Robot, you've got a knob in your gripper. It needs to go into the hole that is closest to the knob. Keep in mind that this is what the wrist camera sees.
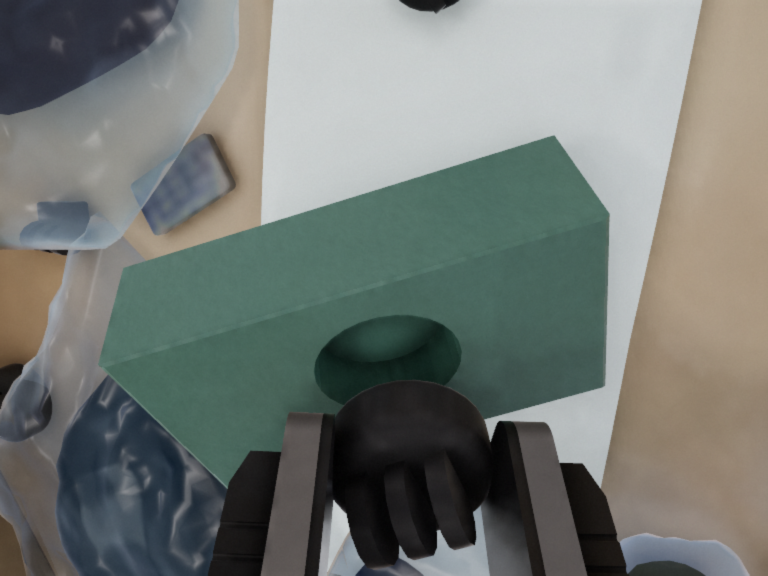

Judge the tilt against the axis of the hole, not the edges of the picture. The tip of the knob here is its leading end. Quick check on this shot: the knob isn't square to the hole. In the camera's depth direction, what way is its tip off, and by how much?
Away from the camera, 14°
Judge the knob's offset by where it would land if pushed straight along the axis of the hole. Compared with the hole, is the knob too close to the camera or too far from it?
Too far
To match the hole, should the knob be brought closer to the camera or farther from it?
Closer
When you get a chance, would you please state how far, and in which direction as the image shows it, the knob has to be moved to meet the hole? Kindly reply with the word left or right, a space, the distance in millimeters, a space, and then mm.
left 1 mm
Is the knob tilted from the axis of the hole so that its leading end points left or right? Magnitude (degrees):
Right, 6 degrees
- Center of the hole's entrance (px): (388, 366)
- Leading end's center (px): (408, 438)
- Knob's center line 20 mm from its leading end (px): (413, 544)
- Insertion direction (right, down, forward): [-0.14, -0.69, 0.71]
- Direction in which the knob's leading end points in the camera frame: [0.00, -0.52, 0.86]
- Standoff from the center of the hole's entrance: 15 mm
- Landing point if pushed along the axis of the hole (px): (394, 370)
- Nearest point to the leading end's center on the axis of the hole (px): (402, 435)
